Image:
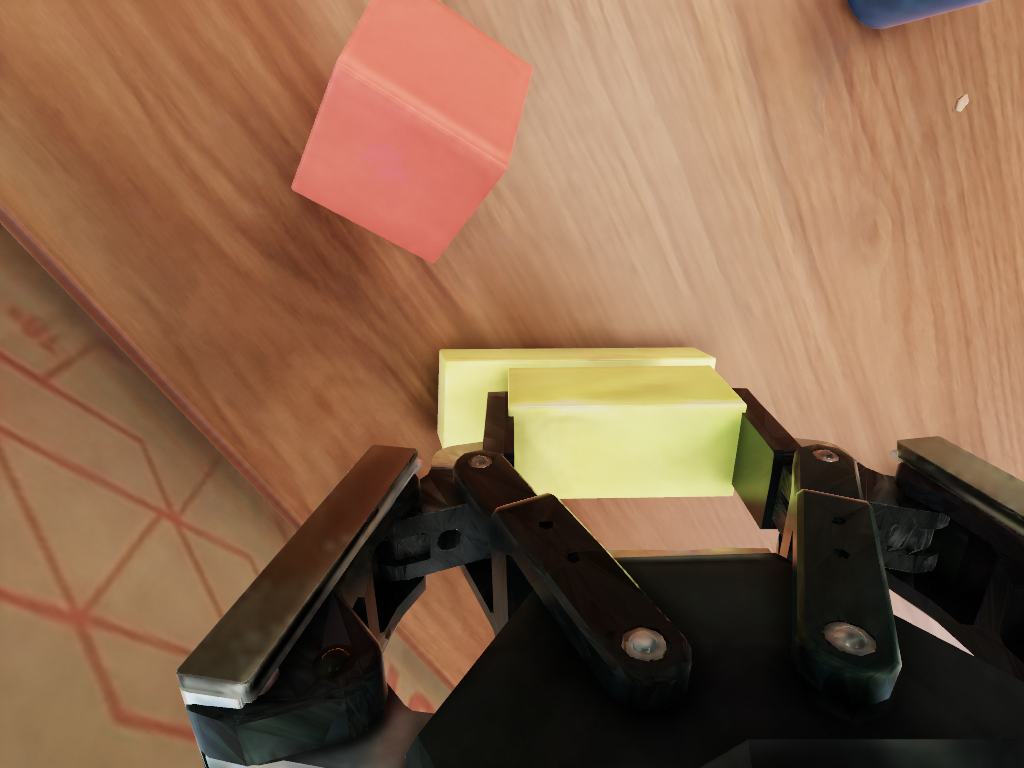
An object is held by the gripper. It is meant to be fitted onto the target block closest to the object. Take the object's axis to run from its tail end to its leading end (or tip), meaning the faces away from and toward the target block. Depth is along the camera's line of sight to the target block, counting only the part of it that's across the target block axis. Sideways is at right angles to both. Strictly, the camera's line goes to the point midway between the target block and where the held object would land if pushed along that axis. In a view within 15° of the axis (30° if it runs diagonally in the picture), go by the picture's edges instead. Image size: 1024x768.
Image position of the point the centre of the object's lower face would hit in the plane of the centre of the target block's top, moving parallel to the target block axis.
(596,397)
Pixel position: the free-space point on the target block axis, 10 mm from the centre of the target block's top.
(596,415)
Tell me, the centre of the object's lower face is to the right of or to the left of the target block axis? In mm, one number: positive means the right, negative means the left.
4.0
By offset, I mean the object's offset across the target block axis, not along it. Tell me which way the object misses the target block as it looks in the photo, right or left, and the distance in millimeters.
Right, 4.0 millimeters
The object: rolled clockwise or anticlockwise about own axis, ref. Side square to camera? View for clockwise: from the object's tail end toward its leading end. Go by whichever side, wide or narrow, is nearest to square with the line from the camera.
Clockwise
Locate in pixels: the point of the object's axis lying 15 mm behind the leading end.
(615,430)
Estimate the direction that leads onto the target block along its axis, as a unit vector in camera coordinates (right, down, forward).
[-0.24, -0.34, 0.91]
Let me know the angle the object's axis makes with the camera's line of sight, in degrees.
27
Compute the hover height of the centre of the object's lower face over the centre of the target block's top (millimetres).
8.6
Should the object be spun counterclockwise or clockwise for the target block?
Clockwise
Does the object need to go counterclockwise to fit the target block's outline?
No
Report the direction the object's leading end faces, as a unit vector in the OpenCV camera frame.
[0.00, -0.39, 0.92]
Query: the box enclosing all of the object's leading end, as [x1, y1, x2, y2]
[508, 364, 711, 449]
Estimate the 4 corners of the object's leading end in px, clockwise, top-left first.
(508,367), (711,364), (700,446), (509,449)
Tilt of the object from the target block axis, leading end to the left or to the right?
Right
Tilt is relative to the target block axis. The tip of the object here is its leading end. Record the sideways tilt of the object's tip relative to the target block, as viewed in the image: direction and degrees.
Right, 12°
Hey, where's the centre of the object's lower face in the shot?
(607,407)
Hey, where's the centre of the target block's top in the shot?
(584,403)
